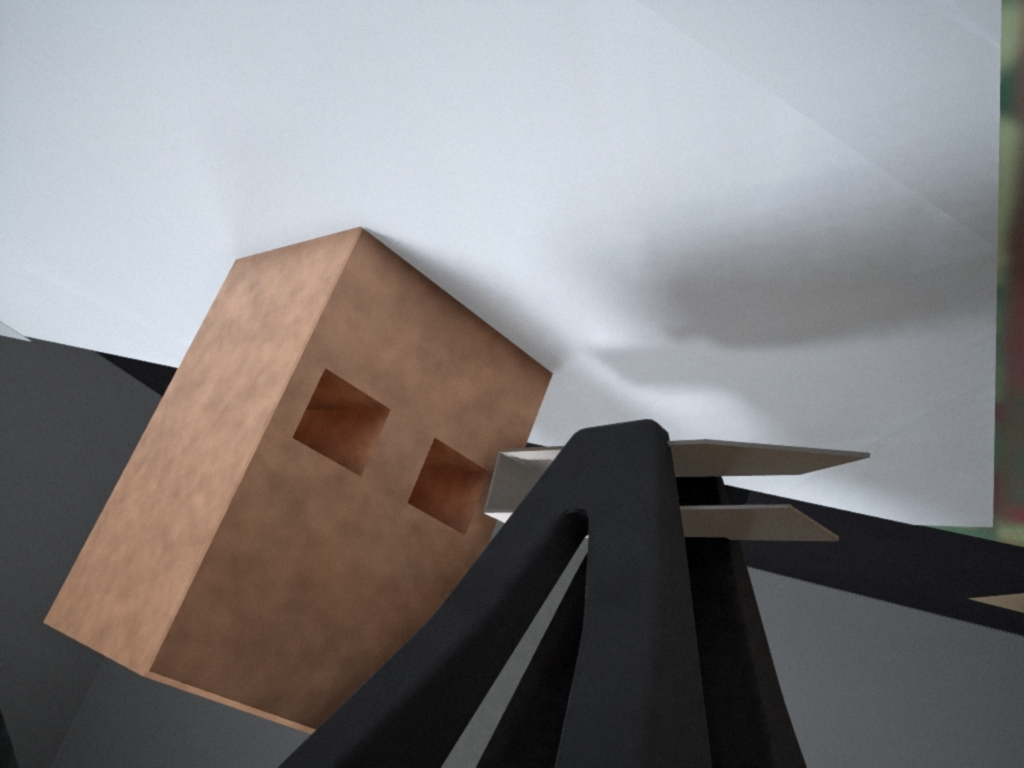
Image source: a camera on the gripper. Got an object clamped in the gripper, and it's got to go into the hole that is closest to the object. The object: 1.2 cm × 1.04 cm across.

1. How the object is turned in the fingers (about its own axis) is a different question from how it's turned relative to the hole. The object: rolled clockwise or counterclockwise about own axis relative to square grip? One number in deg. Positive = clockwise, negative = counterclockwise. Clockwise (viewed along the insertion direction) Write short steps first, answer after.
Across its leading end, its midline runs from (509, 525) to (525, 462)
Square in the fingers, that would run from (506, 523) to (527, 464)
So it's rolled about 7° counterclockwise
Answer: -7
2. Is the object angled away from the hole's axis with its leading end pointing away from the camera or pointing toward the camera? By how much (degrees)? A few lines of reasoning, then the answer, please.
Leading end at (517, 493)
50 mm back along its center line: (806, 489)
If it were straight, that would be at (800, 520)
The difference has a component of 5.4 px away from the camera
At about 4.56 px/mm, that's 5.4 / 4.56 = 1.2 mm
Its rear end leans asin(1.2 / 50) = 1° that way, so its leading end points toward the camera
Answer: 1° toward
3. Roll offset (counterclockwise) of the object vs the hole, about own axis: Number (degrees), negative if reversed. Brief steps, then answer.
Across its leading end, its midline runs from (509, 525) to (525, 462)
Matched to the hole, that would run from (507, 524) to (526, 463)
So it's rolled about 5° counterclockwise
Answer: +5
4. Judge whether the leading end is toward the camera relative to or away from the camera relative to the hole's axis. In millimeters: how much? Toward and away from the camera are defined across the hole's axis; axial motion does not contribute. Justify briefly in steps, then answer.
Leading end at (517, 493), hole at (450, 487)
Gap along the axis ≈ 10.4 mm
Pushed straight in, it lands at (474, 489)
Its miss has a component of 25.1 px away from the camera
Scale that way ≈ 4.75 px/mm
Offset = 25.1 / 4.75 = 5.3 mm
Answer: 5.3 mm away
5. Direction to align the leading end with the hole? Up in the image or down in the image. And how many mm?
0.1 mm up
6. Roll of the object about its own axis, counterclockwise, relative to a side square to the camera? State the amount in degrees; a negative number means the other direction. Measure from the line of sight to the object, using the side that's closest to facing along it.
-20
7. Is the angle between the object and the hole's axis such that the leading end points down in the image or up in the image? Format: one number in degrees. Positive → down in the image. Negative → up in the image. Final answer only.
+4
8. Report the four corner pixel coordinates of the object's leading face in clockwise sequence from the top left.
(498, 448), (549, 475), (535, 537), (482, 512)
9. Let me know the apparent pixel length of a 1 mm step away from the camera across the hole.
4.9
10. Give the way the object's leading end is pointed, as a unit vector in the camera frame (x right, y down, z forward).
[-0.69, 0.09, 0.72]
